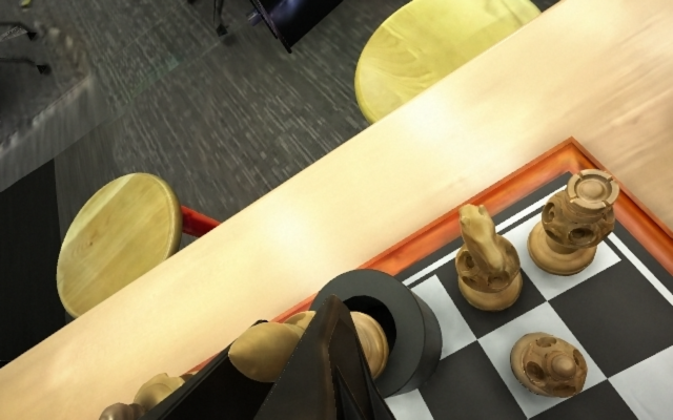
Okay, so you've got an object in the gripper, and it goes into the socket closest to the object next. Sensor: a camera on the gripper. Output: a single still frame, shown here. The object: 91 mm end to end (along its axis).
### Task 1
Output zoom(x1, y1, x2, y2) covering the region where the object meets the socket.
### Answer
zoom(160, 140, 440, 420)
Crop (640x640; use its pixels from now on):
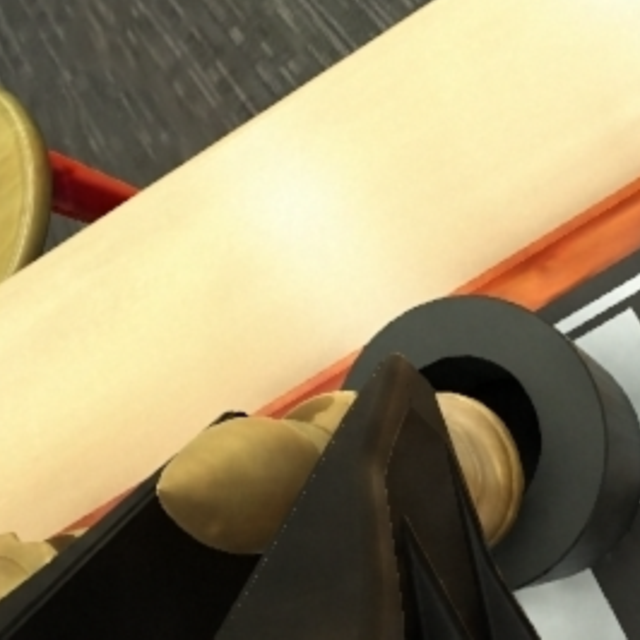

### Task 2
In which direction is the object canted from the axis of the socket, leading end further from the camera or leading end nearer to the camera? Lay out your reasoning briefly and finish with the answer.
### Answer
Leading end at [445, 475]
50 mm back along its center line: [331, 486]
If it were straight, that would be at [326, 460]
The difference has a component of 9.6 px nearer to the camera
At about 6.5 px/mm, that's 9.6 / 6.5 = 1.5 mm
Its tail end leans asin(1.5 / 50) = 2° that way, so its leading end points further from the camera
So: Further
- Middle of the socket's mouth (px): [460, 437]
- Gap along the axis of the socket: 2.6 mm
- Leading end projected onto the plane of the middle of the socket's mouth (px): [449, 476]
